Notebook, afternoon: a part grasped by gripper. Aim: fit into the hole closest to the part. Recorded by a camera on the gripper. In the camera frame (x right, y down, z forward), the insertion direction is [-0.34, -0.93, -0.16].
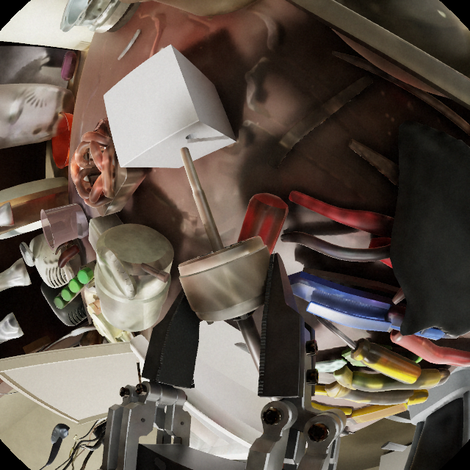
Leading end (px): (183, 148)
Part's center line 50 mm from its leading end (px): (215, 241)
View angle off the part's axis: 63 degrees
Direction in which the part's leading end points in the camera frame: [-0.34, -0.94, 0.02]
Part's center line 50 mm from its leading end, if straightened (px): (216, 240)
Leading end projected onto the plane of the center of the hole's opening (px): (181, 141)
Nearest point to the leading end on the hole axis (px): (194, 143)
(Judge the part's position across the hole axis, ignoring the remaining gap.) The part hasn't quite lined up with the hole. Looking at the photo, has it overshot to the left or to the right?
It has overshot to the left.
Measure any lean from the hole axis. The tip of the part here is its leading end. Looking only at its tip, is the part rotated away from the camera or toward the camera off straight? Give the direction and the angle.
Away from the camera, 10°
